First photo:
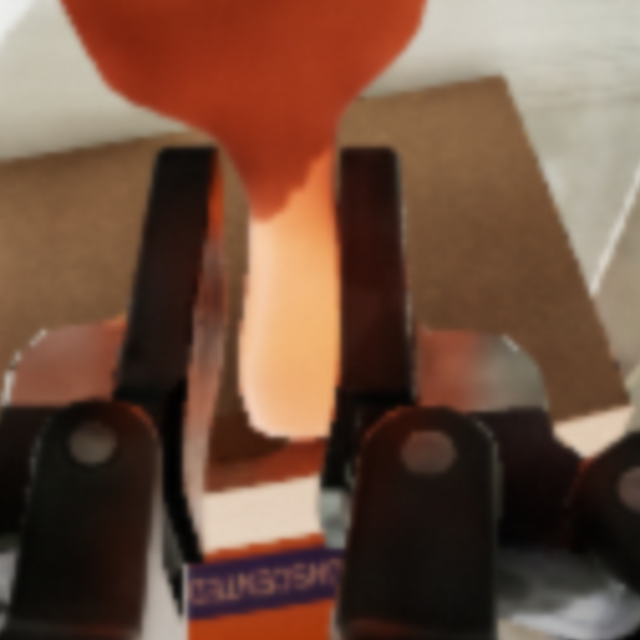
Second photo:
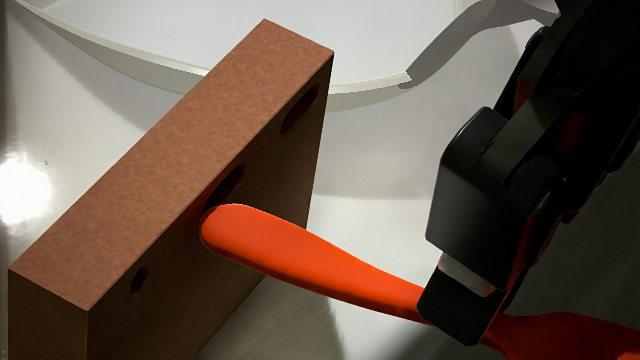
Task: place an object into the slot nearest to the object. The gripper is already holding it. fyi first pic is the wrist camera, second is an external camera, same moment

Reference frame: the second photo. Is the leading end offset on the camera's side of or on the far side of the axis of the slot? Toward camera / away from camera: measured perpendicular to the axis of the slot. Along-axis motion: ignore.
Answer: Camera's side
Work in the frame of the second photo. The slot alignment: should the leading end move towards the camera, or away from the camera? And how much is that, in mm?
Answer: Away, 11.3 mm
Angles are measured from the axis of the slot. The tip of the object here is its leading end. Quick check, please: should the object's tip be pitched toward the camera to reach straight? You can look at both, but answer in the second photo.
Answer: Yes
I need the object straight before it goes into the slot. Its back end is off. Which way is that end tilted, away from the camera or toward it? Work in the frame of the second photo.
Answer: Toward the camera.
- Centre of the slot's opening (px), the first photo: (229,438)
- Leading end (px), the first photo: (312,421)
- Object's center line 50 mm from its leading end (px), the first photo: (298,325)
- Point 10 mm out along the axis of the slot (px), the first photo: (223,416)
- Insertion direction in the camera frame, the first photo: [0.07, 0.71, 0.70]
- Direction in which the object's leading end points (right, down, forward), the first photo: [0.07, 0.59, 0.80]
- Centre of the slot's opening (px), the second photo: (224,189)
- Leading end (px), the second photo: (204,219)
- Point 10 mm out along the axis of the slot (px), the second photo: (249,202)
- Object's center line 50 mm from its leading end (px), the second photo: (339,268)
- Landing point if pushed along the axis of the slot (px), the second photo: (197,216)
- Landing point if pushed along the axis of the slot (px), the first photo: (313,427)
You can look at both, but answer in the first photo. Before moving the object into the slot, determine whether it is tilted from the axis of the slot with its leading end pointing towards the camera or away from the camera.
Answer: Away
